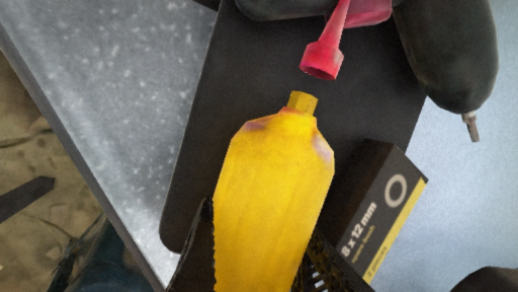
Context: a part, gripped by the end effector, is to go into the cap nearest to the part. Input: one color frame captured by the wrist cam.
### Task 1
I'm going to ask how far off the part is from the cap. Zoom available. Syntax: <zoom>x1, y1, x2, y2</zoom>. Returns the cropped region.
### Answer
<zoom>220, 30, 380, 190</zoom>
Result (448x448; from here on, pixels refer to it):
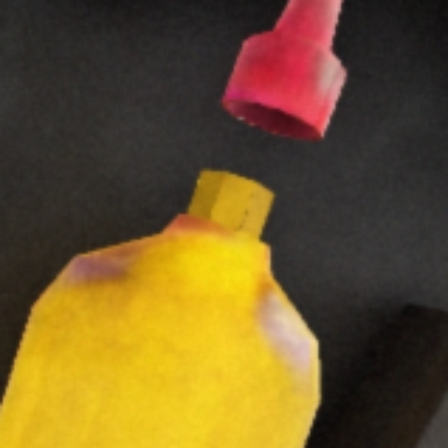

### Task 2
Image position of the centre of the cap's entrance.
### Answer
(271, 119)

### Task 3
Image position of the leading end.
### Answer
(236, 185)

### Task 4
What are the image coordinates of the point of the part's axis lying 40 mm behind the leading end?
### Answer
(167, 382)

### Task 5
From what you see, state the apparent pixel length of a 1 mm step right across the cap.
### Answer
5.4

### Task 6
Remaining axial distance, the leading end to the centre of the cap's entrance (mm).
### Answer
13 mm

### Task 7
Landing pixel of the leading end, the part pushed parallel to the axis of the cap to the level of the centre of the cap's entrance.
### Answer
(263, 118)

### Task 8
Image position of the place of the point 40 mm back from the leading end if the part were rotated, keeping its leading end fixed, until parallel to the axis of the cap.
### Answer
(159, 375)

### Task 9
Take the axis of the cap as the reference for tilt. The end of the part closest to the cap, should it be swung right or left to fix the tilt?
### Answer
It should be swung right.

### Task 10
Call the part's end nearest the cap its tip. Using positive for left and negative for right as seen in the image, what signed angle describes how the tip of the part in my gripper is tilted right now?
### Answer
3°

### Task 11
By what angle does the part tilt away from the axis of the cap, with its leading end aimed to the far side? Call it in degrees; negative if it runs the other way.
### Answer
7

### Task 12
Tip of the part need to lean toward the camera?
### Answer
Yes
